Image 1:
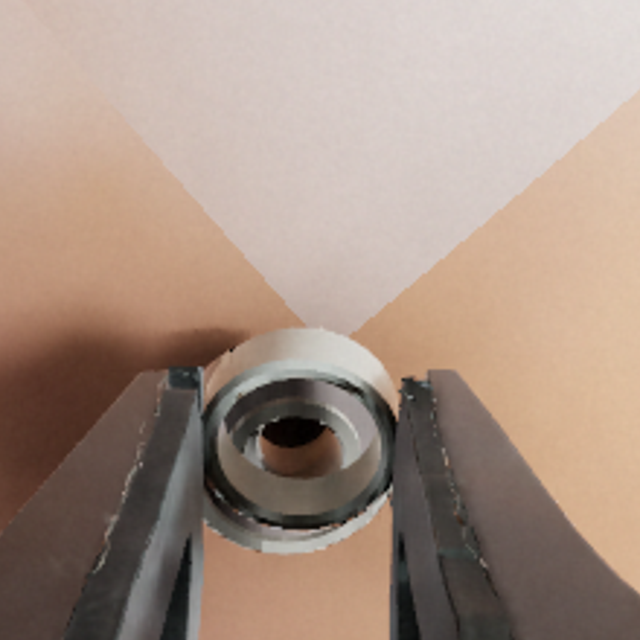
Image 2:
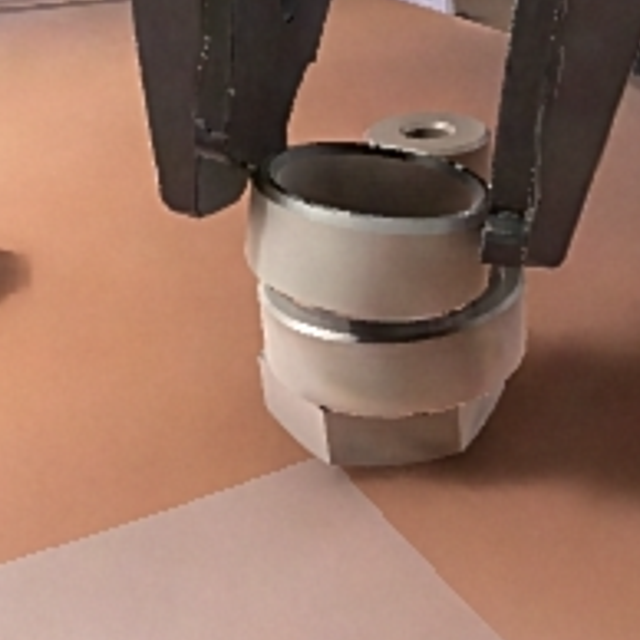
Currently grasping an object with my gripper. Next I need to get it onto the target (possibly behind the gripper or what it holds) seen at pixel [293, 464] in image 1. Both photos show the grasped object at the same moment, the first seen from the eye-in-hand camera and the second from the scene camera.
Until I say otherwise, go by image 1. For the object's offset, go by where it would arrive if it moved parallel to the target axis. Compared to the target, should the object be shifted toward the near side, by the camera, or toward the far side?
Toward the far side, 7.4 mm.

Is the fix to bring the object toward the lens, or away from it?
Away from the lens, 7.4 mm.

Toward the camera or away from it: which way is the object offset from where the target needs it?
Toward

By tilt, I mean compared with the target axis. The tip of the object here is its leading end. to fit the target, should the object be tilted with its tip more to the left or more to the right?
left

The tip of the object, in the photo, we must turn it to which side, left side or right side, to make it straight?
left

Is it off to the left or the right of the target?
right
